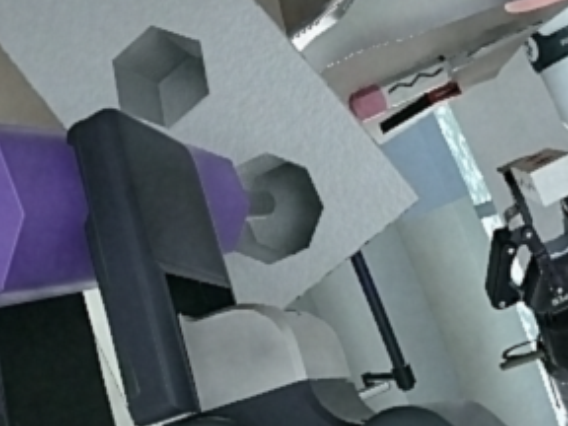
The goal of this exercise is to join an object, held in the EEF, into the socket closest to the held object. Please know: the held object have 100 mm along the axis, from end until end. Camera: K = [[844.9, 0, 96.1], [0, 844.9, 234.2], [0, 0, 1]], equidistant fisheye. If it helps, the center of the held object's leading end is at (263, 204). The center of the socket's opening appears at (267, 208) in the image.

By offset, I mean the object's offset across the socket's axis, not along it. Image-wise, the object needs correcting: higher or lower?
Lower
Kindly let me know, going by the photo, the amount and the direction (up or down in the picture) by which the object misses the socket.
Up, 1 mm
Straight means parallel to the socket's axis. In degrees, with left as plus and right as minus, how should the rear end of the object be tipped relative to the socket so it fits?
-11°
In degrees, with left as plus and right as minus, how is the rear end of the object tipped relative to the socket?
+11°
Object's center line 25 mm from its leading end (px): (217, 205)
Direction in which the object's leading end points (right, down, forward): [0.52, -0.05, 0.85]
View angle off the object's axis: 20°
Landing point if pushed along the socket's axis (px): (265, 204)
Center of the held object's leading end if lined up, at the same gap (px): (265, 208)
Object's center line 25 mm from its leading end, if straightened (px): (243, 203)
